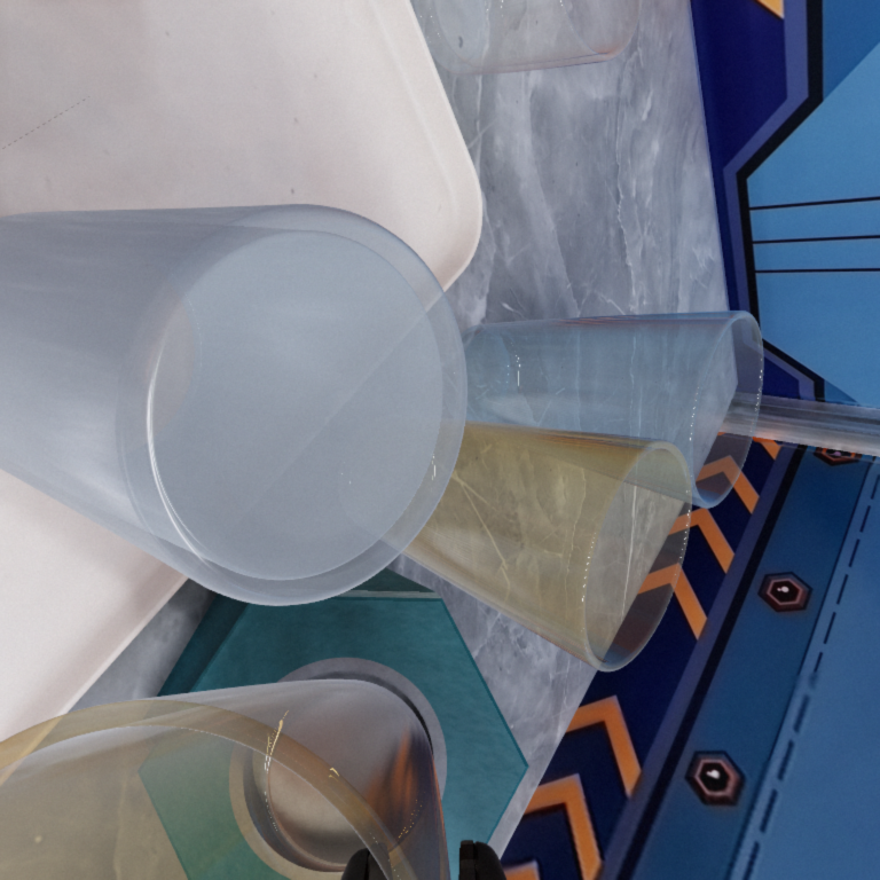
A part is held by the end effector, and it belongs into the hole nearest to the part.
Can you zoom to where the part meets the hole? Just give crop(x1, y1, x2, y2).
crop(200, 510, 570, 880)
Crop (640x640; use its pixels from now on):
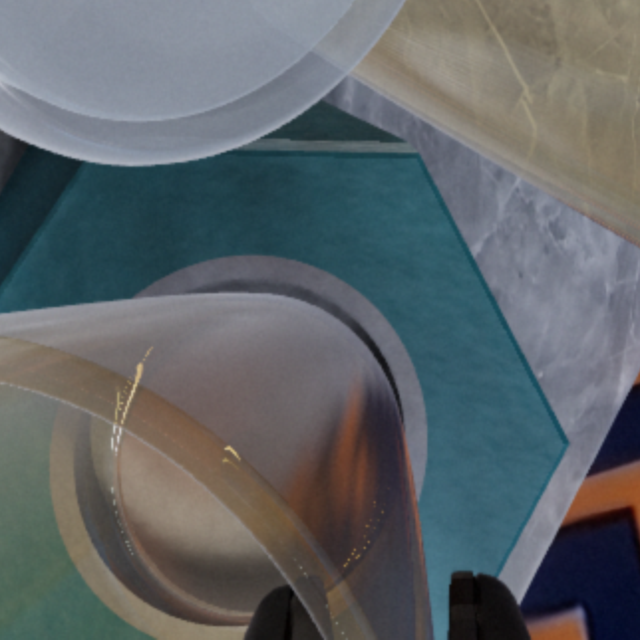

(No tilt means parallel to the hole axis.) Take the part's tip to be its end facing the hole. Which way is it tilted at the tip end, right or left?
right

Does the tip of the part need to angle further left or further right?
Further left

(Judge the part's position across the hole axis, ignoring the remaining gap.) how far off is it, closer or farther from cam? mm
closer, 2.2 mm

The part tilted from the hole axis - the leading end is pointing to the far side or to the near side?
Far side

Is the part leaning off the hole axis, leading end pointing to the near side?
No
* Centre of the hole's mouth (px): (242, 448)
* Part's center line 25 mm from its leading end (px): (225, 493)
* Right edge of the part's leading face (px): (405, 466)
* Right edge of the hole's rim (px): (404, 453)
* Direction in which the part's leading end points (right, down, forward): [0.05, 0.27, 0.96]
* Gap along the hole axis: 8.2 mm
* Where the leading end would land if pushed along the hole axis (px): (256, 437)
